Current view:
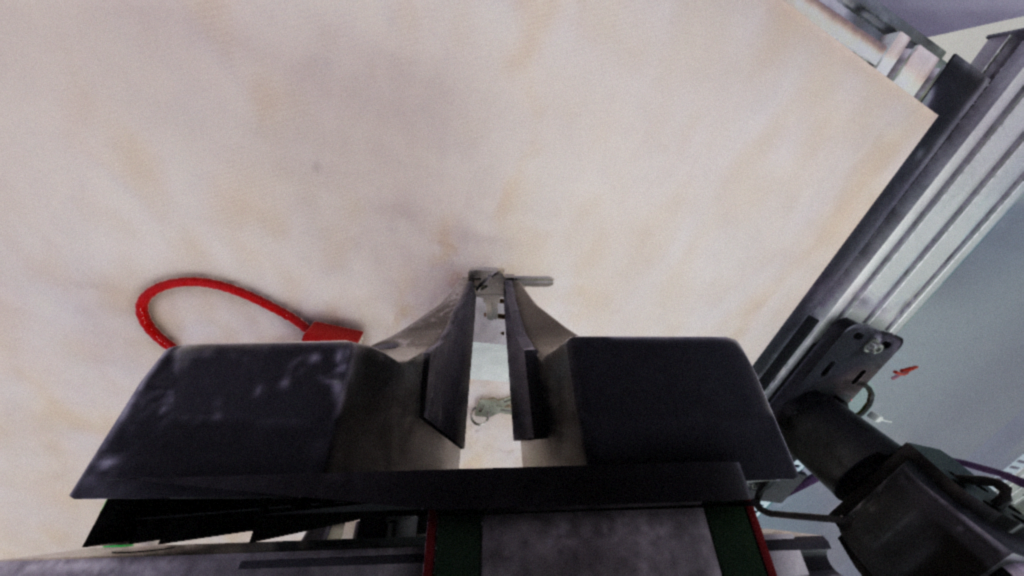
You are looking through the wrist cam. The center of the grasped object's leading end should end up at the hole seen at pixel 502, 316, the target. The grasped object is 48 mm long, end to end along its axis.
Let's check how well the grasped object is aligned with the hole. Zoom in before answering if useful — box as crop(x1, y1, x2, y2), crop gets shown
crop(410, 220, 550, 360)
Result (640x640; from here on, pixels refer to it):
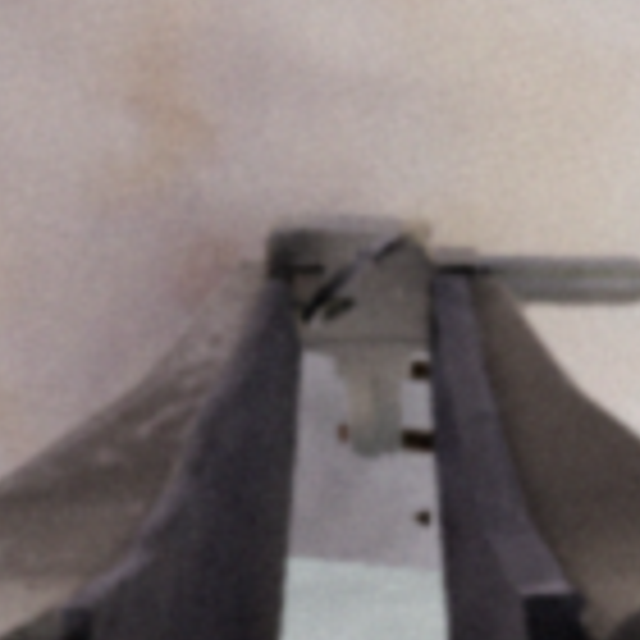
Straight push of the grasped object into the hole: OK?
Not yet. Tilt the grasped object's rear end 9° right and 10° farther from the camera, pivoting on its leading end. Move the grasped object 4.8 mm right and 11.9 mm farther from the camera. Then push it straight in.
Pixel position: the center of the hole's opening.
(422, 441)
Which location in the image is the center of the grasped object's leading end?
(376, 453)
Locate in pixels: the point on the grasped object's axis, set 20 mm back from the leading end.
(372, 361)
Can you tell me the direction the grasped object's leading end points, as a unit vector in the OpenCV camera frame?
[-0.03, 0.56, 0.83]
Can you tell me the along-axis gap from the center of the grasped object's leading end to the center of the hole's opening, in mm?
10.2
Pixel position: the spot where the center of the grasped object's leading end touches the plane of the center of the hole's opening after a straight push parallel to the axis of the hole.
(361, 502)
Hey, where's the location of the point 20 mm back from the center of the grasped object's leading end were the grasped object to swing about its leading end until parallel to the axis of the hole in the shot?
(410, 344)
